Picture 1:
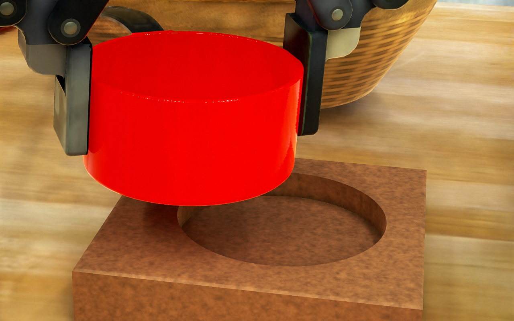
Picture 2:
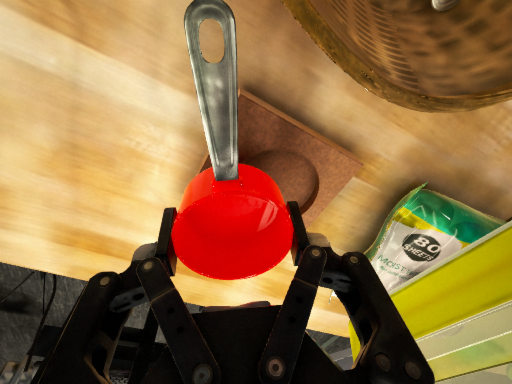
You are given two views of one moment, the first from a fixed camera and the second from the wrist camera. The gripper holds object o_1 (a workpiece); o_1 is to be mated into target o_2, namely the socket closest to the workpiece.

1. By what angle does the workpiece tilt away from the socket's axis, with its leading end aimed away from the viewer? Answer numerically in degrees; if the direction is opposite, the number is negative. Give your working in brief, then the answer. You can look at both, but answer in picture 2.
If it were straight, the workpiece would be seen about 37° from end-on
It's seen about 37° from end-on
Its tail end leans 37 - 37 = 0°
Answer: 0

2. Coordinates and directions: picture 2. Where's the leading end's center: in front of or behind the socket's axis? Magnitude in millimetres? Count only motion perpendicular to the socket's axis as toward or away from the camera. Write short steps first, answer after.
Picture 2: leading end at (233, 206), socket at (274, 191)
Picture 1: leading end at (189, 162), socket at (281, 214)
Let g be the gap along the axis, d the offset away from picture 2's camera, and s the offset to the right in picture 2
s ≈ -32.4 mm
In picture 2 it looks 3.3 mm out along the axis: 0.57 g + 0.81 d + 0.11 s = 3.3
In picture 1 it looks 16.1 mm out along the axis: 0.9 g - 0.39 d + 0.22 s = 16.1
Solving: g = 22.6 mm, d = -7.4 mm
Answer: 7.4 mm in front

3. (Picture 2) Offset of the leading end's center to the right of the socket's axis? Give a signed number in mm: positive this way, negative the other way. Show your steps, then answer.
Leading end at (233, 206), socket at (274, 191)
Gap along the axis ≈ 22.7 mm
Pushed straight in, it lands at (232, 188)
Its miss has a component of 40.7 px to the left
Scale that way ≈ 1.25 px/mm
Offset = 40.7 / 1.25 = 32.6 mm
Answer: -32.6

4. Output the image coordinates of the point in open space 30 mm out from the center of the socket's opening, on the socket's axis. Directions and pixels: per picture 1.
(285, 135)

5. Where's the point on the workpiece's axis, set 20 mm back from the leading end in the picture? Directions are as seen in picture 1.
(190, 106)

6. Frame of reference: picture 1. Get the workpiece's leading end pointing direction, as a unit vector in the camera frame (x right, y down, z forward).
[-0.05, 0.92, 0.39]

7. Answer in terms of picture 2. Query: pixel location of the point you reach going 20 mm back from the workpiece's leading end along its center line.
(233, 225)

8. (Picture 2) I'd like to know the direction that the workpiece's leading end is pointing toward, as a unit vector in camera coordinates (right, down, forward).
[-0.09, -0.56, 0.82]

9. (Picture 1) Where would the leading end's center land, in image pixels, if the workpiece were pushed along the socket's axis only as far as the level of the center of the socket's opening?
(188, 222)
